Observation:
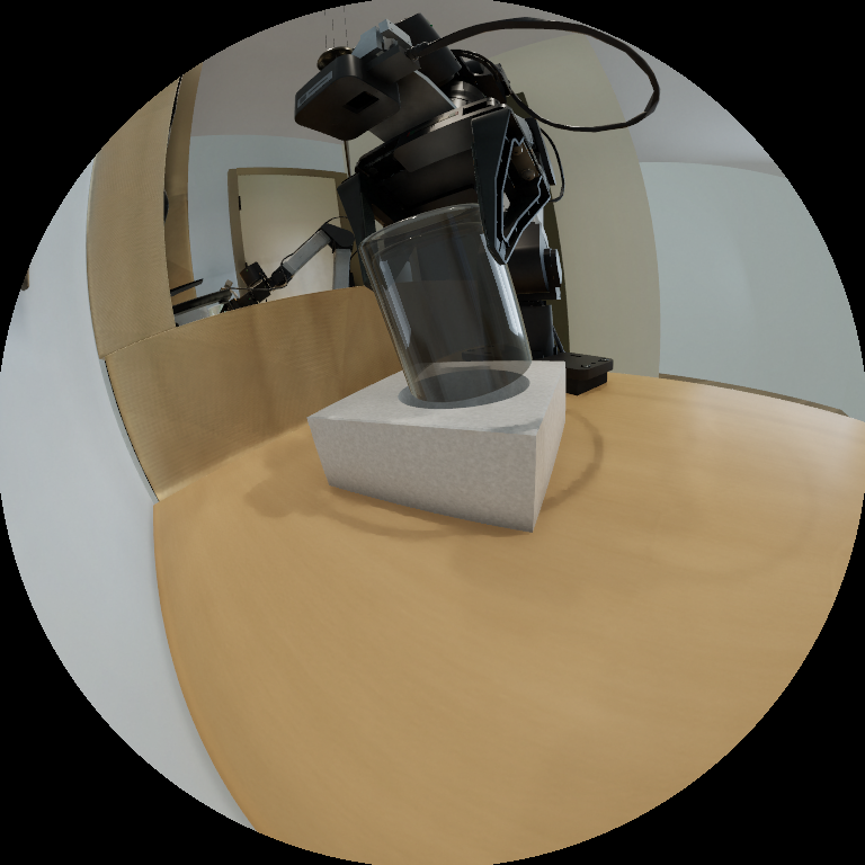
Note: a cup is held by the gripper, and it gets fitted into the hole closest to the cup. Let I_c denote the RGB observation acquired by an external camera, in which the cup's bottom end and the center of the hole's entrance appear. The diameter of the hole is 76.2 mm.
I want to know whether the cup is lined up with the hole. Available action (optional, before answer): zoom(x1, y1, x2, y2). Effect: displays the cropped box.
zoom(320, 170, 640, 490)
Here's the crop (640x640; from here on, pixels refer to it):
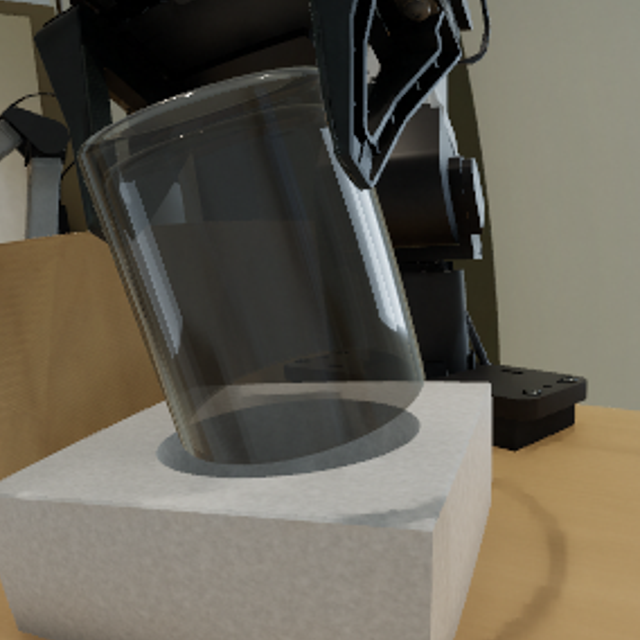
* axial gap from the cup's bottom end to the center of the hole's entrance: 9.4 mm
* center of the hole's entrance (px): [287, 430]
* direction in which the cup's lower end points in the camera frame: [0.32, 0.79, 0.53]
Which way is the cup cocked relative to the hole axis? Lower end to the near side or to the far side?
far side
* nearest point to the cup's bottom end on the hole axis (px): [283, 399]
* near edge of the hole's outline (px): [290, 475]
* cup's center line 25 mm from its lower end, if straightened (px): [288, 310]
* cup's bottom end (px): [299, 396]
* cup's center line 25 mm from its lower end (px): [274, 315]
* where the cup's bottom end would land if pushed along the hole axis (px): [302, 428]
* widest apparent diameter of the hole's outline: 265 px
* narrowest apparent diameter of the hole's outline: 73 px
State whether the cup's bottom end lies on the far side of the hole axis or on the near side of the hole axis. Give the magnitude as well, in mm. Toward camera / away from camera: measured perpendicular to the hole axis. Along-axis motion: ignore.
Unclear from this view: somewhere between 2.0 mm to the near side and 9.0 mm to the far side. I'd look again from closer, or from another side.
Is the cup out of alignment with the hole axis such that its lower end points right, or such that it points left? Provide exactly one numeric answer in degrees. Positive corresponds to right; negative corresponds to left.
9
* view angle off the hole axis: 75°
